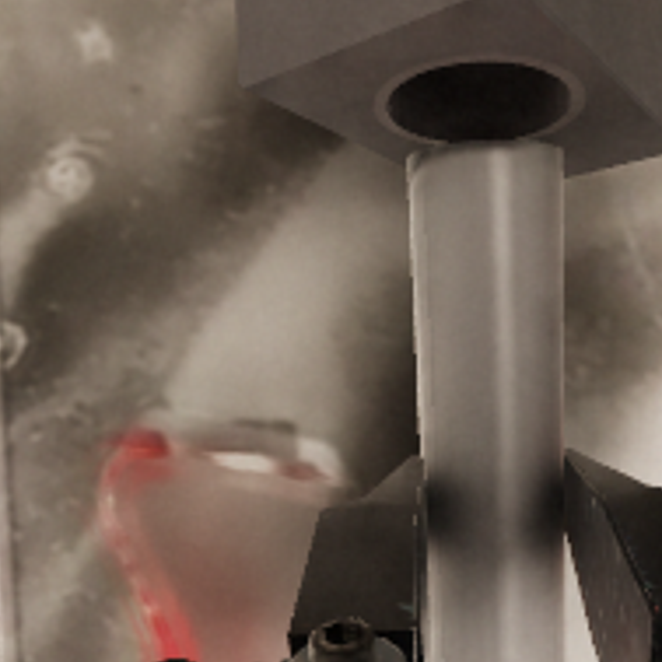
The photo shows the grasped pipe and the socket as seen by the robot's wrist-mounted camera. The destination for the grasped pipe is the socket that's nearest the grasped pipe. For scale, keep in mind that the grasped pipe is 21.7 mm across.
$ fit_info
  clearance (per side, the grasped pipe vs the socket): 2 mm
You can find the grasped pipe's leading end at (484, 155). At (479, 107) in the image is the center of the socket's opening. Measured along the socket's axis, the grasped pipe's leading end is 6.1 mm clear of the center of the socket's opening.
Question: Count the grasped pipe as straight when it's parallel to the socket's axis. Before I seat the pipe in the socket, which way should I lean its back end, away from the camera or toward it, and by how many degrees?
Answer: Toward the camera, by 11 degrees.
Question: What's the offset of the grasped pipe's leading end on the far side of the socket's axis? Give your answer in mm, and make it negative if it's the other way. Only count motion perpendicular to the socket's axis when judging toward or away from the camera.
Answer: 1.9
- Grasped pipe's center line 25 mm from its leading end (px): (489, 335)
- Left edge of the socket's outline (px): (386, 111)
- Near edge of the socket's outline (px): (477, 61)
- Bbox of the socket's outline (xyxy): [386, 61, 572, 143]
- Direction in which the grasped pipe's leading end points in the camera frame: [-0.04, -0.98, -0.21]
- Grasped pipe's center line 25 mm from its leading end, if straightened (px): (489, 332)
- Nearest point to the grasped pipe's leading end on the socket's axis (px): (480, 150)
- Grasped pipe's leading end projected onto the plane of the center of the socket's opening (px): (483, 112)
